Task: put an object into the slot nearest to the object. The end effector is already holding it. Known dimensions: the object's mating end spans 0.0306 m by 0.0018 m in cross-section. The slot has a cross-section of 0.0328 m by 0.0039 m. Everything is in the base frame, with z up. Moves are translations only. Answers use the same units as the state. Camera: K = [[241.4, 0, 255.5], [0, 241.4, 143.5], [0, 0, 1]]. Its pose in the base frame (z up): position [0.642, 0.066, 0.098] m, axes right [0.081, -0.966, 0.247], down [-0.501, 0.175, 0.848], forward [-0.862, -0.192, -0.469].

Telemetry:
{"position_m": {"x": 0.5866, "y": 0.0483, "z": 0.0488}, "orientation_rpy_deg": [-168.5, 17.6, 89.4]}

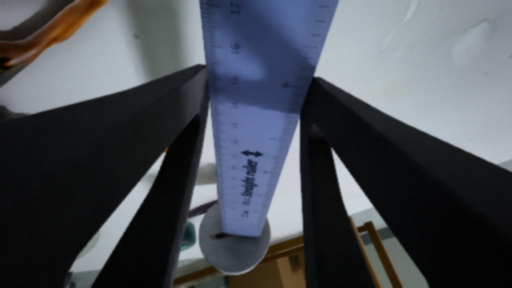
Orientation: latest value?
[-168.5, 17.6, 89.4]
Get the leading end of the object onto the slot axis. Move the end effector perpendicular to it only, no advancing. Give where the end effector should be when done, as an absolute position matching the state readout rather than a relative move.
{"x": 0.5865, "y": 0.0531, "z": 0.0458}
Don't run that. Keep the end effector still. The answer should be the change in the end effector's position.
{"x": 0.0000, "y": 0.0000, "z": 0.0000}
